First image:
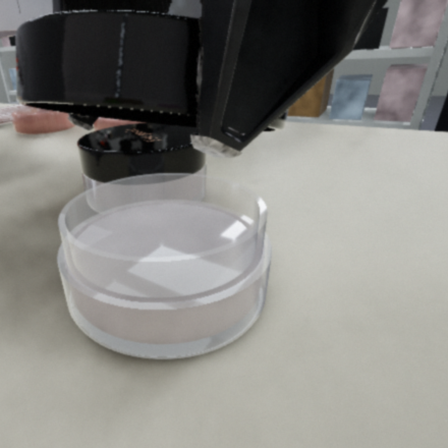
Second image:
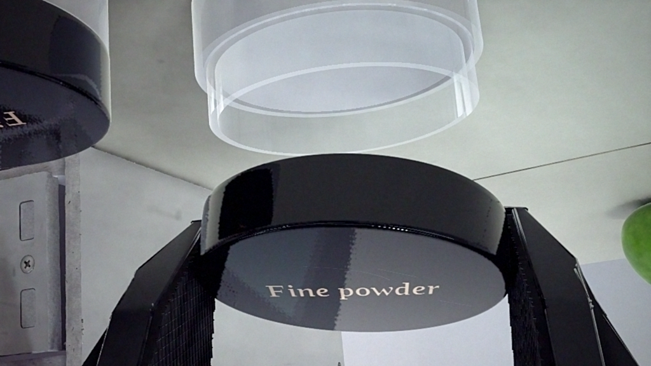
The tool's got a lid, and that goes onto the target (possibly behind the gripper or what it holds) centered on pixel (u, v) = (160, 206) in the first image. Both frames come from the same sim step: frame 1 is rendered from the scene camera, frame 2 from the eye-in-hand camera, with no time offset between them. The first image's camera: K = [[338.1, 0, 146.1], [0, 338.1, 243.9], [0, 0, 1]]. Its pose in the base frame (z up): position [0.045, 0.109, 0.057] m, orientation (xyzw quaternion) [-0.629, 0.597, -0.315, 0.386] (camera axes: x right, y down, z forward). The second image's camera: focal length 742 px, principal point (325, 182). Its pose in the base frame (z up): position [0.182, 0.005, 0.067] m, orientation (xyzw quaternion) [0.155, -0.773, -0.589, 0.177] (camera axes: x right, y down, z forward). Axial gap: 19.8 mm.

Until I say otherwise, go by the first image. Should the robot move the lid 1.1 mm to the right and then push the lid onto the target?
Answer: Not yet. Tilt the lid's tail end 9° to the left and 12° nearer to the camera, pivoting on its leading end. Then make that move, and guide it straight on.
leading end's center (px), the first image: (151, 119)
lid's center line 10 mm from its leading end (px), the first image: (156, 65)
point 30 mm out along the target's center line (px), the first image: (153, 62)
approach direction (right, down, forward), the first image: [0.07, 0.86, 0.50]
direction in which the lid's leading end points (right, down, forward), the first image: [-0.10, 0.95, 0.31]
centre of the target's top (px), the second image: (344, 116)
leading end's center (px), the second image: (353, 226)
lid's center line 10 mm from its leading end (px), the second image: (351, 280)
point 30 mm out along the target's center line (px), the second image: (361, 284)
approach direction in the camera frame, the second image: [-0.09, -0.97, 0.24]
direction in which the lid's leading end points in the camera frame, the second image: [0.05, -0.89, 0.46]
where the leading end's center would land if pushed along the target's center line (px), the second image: (342, 119)
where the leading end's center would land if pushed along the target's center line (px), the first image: (156, 206)
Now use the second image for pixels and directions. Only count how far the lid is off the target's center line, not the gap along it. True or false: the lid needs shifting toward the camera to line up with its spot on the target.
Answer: True
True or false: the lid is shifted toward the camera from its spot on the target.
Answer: False
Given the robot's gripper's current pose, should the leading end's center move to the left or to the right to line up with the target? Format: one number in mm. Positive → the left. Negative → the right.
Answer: -0.3
